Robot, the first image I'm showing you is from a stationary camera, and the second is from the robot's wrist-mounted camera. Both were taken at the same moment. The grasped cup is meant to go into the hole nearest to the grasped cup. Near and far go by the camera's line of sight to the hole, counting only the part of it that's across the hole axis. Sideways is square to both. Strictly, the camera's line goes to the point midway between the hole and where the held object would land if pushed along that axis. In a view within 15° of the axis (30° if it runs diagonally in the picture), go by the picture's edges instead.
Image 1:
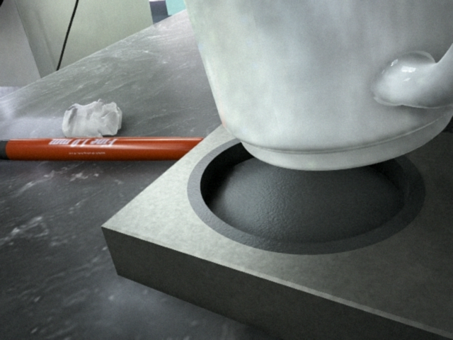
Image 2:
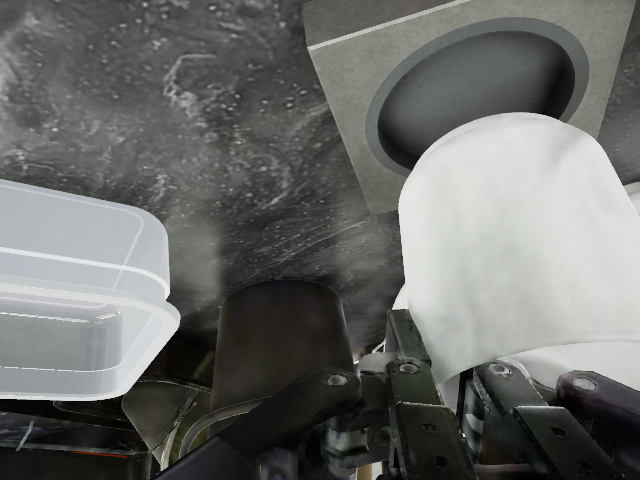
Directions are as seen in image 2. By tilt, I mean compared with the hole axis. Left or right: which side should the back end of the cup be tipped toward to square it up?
Right
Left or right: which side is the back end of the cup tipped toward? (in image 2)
Left
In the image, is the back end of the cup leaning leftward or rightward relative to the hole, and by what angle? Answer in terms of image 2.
Leftward, 2°
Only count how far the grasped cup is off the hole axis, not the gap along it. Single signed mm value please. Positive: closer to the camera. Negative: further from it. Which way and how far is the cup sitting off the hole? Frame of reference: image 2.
-13.2
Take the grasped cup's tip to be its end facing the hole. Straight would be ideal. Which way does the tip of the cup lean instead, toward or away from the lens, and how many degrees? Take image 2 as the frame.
Away from the lens, 9°
